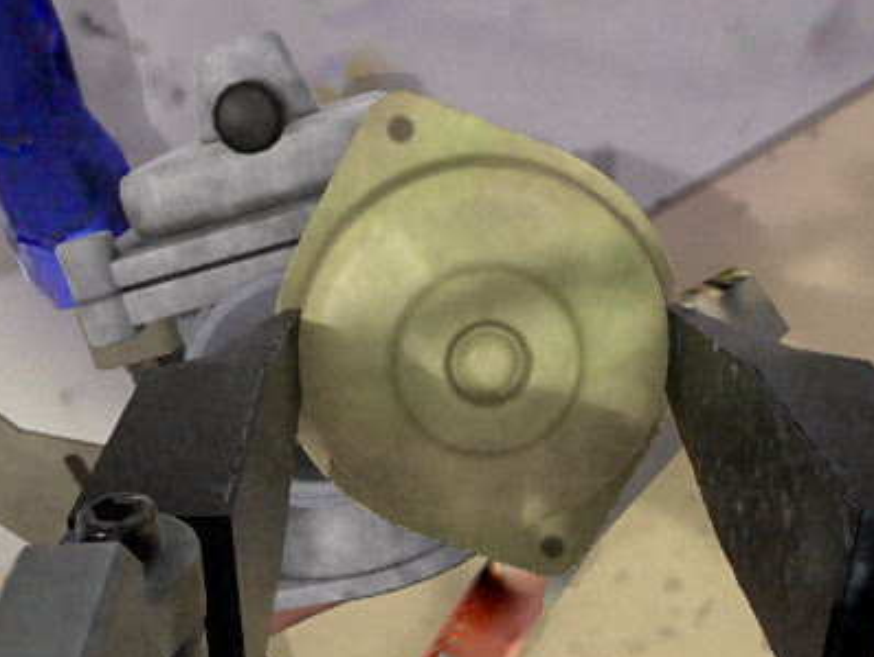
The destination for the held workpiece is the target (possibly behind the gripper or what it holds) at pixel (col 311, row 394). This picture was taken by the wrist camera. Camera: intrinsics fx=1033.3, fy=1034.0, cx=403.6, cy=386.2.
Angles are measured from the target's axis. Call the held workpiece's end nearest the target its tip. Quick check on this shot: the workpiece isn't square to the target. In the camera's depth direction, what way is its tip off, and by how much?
Away from the camera, 6°
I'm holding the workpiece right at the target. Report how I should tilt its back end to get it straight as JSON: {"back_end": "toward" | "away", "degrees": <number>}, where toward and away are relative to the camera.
{"back_end": "away", "degrees": 6}
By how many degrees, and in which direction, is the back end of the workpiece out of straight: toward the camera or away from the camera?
6°, toward the camera
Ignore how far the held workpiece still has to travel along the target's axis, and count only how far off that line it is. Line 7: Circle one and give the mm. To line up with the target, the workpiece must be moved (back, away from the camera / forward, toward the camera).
Back, away from the camera, 7 mm
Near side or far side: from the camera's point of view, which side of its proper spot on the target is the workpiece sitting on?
Near side
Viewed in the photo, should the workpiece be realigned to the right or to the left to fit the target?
Left
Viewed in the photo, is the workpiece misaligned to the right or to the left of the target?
Right
